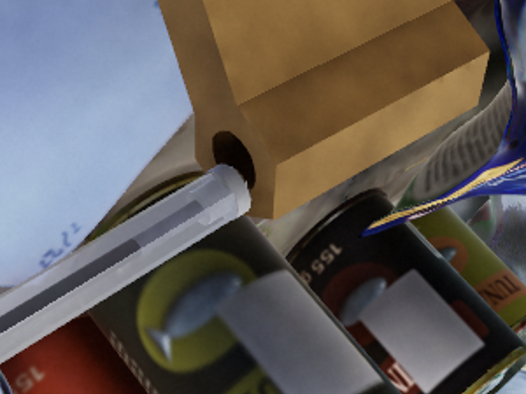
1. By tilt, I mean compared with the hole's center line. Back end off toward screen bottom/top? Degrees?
Toward screen bottom, 3°
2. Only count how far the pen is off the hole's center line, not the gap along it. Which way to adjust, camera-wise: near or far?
Near.
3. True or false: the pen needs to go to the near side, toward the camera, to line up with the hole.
True
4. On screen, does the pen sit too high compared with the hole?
No
